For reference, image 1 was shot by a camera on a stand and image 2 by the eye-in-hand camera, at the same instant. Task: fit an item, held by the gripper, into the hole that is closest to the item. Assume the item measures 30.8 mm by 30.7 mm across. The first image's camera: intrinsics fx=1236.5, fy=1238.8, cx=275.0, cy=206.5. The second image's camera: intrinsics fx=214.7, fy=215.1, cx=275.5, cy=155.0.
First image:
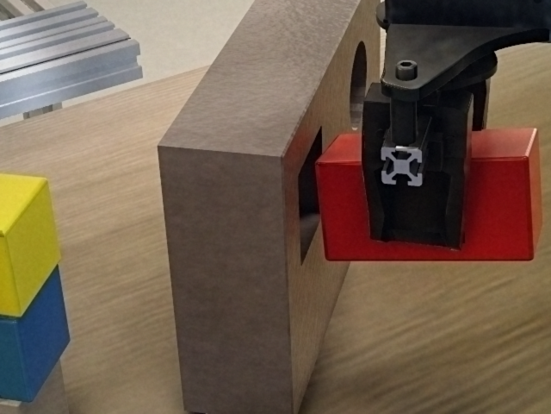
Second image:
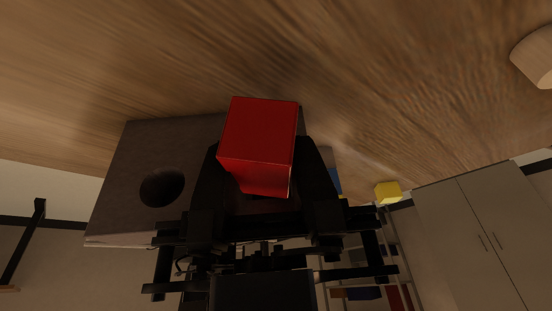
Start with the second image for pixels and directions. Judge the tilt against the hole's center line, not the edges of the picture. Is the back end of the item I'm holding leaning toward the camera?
Yes.
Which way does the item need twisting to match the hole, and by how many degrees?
Counterclockwise, 12°
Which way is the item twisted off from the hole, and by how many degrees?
Clockwise, 12°
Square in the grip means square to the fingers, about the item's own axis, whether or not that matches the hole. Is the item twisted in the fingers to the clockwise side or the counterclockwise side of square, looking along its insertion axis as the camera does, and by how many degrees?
the clockwise side, 12 degrees
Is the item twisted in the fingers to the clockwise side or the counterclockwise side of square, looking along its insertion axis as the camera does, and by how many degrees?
the clockwise side, 12 degrees
